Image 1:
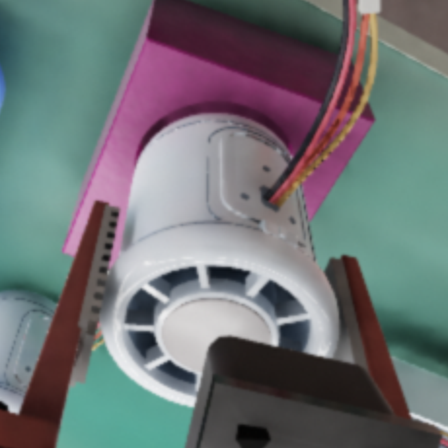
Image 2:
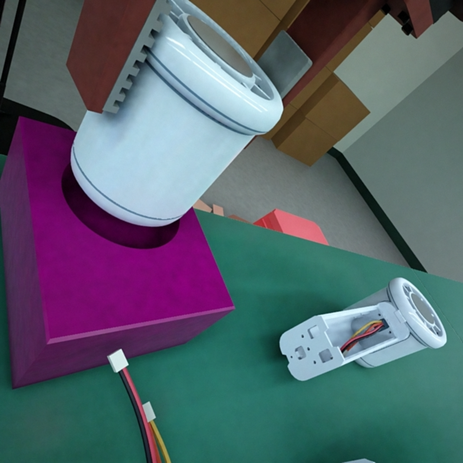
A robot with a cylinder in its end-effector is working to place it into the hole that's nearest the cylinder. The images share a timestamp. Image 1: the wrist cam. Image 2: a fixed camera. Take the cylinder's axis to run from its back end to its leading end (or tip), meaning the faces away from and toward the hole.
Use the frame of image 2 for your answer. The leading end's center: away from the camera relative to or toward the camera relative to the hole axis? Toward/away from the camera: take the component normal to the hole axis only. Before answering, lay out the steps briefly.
Image 2: leading end at (131,182), hole at (127,197)
Image 1: leading end at (215,176), hole at (214,170)
Let g be the gap along the axis, d the offset away from image 2's camera, and s the offset to the right in image 2
s ≈ -2.1 mm
In image 2 it looks 6.4 mm out along the axis: 0.76 g + 0.65 d + 0.01 s = 6.4
In image 1 it looks 1.7 mm out along the axis: 0.58 g - 0.44 d + 0.69 s = 1.7
Solving: g = 6.8 mm, d = 1.9 mm
So: away

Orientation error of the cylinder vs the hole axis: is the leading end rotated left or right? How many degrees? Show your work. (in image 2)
Leading end at (131,182)
50 mm back along its center line: (197,83)
If it were straight, that would be at (196,83)
The difference has a component of 0.8 px right
At about 3.21 px/mm, that's 0.8 / 3.21 = 0.2 mm
Its back end leans asin(0.2 / 50) = 0° that way
So: 0 degrees

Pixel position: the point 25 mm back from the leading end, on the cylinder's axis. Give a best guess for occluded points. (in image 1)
(215,228)

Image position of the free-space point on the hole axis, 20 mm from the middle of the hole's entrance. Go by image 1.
(213,209)

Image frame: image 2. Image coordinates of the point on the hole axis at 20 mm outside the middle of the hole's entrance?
(149,166)

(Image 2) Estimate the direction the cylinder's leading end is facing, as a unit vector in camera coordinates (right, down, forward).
[-0.62, 0.57, 0.54]

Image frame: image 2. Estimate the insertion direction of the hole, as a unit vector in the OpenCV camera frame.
[-0.62, 0.57, 0.54]

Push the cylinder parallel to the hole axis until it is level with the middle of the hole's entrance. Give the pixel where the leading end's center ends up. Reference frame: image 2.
(124,192)

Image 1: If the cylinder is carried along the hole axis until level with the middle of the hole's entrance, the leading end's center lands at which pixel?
(215,163)
